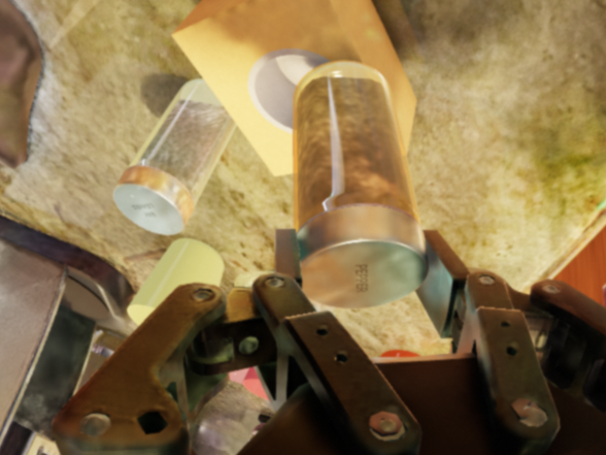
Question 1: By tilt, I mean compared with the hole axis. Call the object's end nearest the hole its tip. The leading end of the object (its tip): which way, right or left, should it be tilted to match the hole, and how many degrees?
Right, 16°

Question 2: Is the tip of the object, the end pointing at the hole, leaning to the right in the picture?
No

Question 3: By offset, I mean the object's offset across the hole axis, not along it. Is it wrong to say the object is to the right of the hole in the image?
No

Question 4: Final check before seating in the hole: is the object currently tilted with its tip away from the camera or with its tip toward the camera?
It is tilted with its tip 6° away from the camera.

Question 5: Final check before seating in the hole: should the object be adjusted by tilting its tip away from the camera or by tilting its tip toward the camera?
It should be adjusted by tilting its tip 6° toward the camera.

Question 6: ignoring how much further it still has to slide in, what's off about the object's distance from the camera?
it's too close

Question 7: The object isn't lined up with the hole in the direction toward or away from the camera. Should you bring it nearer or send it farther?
Farther

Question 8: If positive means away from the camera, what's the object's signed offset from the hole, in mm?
-14.2 mm
